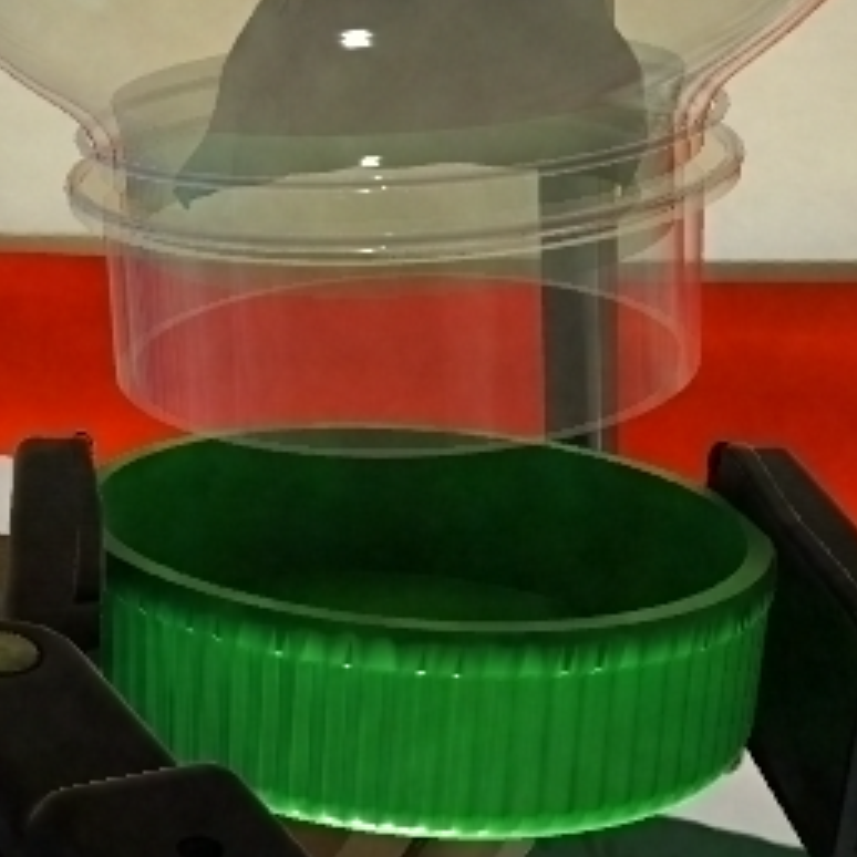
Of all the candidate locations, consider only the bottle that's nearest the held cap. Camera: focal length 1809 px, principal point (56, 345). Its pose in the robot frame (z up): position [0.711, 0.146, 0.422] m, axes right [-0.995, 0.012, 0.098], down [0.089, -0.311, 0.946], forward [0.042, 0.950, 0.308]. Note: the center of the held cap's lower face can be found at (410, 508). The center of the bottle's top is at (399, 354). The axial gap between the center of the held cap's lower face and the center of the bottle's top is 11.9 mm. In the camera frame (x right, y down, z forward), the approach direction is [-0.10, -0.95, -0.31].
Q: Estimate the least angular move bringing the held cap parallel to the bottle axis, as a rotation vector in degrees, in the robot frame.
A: [-6, -6, 0]

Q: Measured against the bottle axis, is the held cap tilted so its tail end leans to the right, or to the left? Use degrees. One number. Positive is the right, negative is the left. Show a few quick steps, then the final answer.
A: Leading end at (410, 508)
10 mm back along its center line: (404, 617)
If it were straight, that would be at (414, 612)
The difference has a component of 10.5 px to the left
At about 11.56 px/mm, that's 10.5 / 11.56 = 0.9 mm
Its tail end leans asin(0.9 / 10) = 5° that way, so its leading end points to the right
So: -5

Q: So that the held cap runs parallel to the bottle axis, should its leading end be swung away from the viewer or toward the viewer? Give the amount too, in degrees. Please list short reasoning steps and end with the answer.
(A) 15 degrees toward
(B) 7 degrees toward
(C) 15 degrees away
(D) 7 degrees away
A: Leading end at (410, 508)
10 mm back along its center line: (404, 617)
If it were straight, that would be at (414, 612)
The difference has a component of 6.3 px toward the viewer
At about 5.23 px/mm, that's 6.3 / 5.23 = 1.2 mm
Its tail end leans asin(1.2 / 10) = 7° that way, so its leading end points away from the viewer
So: B

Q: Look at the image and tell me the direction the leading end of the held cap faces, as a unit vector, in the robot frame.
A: [-0.11, 0.10, -0.99]

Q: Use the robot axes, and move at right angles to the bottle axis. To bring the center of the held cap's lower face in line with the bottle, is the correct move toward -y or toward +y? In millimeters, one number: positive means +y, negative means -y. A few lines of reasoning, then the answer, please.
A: Move to the right ≈ -0.4 mm, along [-0.99, -0.15, 0.00]
Move away from the viewer ≈ 6.7 mm, along [-0.15, 0.99, 0.00]
y: -0.4 × -0.15 + 6.7 × 0.99 = 6.7 mm
So: 6.7

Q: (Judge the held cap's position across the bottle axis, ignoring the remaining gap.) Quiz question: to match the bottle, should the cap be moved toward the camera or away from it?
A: Away from it

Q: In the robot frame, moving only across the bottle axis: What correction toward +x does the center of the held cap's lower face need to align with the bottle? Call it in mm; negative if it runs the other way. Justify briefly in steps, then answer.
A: Move to the right ≈ -0.4 mm, along [-0.99, -0.15, 0.00]
Move away from the viewer ≈ 6.7 mm, along [-0.15, 0.99, 0.00]
x: -0.4 × -0.99 + 6.7 × -0.15 = -0.6 mm
So: -0.6

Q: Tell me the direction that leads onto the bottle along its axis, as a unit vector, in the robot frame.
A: [0.00, 0.00, -1.00]
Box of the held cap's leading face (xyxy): [69, 422, 777, 633]
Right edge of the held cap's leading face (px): (770, 530)
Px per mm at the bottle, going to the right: 11.5
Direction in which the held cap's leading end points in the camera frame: [0.01, -0.98, -0.21]
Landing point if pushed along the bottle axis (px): (405, 379)
